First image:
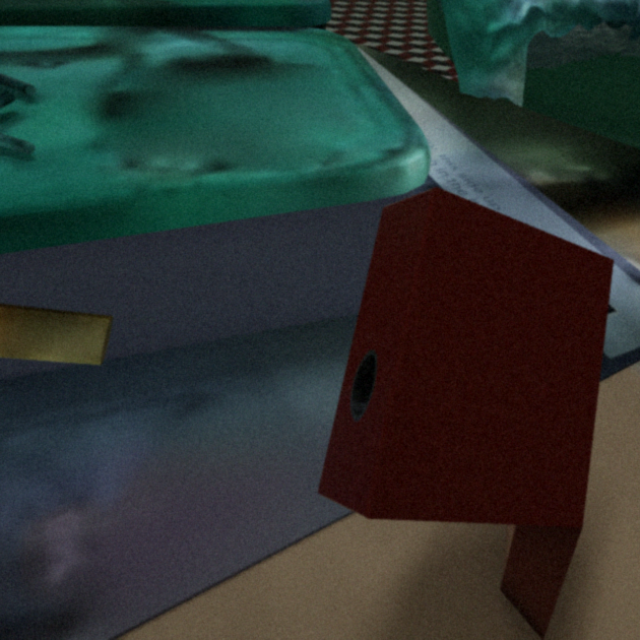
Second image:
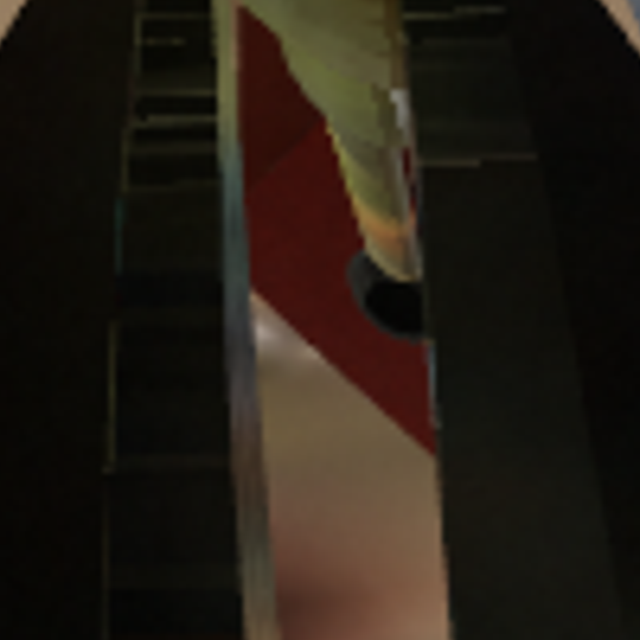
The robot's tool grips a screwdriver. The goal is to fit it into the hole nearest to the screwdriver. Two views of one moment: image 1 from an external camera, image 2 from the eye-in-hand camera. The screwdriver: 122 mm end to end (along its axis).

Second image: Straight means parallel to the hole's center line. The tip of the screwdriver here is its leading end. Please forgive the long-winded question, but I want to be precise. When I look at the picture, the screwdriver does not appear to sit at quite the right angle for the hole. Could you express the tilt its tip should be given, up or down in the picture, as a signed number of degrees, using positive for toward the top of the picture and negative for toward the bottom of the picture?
+6°
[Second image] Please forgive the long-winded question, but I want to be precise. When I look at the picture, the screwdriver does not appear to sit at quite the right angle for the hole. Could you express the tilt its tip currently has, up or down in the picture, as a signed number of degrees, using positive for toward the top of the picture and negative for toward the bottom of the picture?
-6°
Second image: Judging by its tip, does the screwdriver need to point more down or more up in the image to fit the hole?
up
